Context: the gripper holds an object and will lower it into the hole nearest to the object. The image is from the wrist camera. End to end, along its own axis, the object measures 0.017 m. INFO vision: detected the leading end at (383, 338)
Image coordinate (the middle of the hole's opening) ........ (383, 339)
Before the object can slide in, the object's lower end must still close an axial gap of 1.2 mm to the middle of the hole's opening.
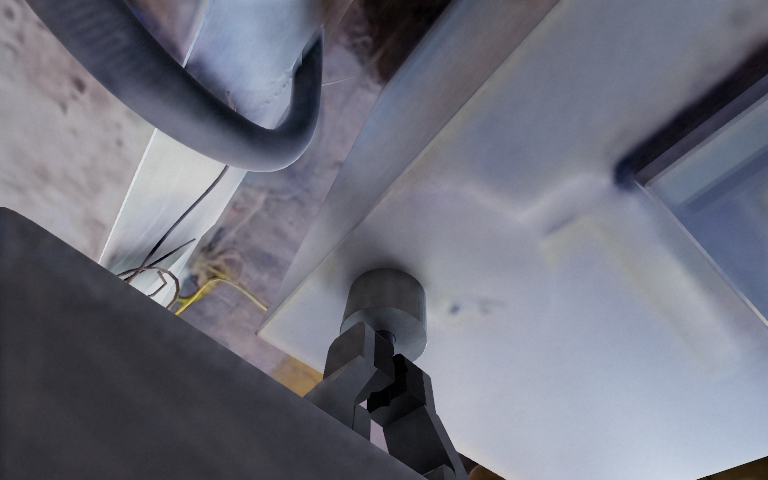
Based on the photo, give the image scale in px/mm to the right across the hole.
2.6
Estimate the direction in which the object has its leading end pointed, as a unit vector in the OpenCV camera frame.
[0.04, -0.50, 0.87]
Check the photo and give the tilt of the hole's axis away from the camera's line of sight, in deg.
47
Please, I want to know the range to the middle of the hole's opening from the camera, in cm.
14.1 cm
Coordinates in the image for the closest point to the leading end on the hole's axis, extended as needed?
(382, 341)
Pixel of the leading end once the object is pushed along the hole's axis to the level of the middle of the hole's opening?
(384, 336)
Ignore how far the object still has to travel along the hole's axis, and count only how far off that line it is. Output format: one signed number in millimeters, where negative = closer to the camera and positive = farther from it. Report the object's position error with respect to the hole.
-1.7
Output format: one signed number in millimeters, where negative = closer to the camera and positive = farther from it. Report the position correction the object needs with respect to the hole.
1.7
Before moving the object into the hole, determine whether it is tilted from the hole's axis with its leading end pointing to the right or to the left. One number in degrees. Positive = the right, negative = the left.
-2
